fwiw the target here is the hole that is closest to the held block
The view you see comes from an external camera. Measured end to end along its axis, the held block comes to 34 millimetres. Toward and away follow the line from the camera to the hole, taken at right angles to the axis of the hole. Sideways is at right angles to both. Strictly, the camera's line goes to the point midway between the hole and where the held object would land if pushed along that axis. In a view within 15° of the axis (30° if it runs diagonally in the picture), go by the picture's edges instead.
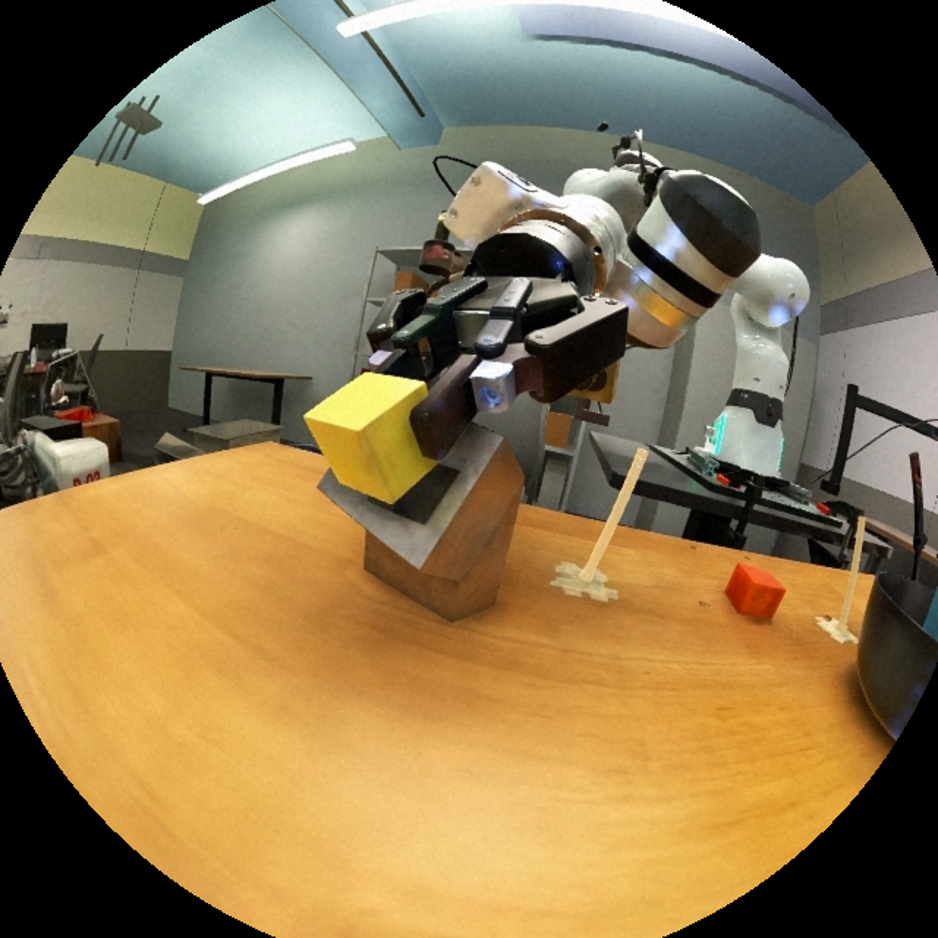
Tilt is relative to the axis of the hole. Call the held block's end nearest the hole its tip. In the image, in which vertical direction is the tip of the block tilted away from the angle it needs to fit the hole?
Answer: Down

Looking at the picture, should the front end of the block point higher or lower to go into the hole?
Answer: higher

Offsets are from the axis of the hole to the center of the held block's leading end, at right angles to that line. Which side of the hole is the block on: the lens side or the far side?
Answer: the far side

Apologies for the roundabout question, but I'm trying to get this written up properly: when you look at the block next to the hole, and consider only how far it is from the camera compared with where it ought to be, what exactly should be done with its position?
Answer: Move it closer to the camera

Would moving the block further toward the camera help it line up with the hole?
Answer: Yes
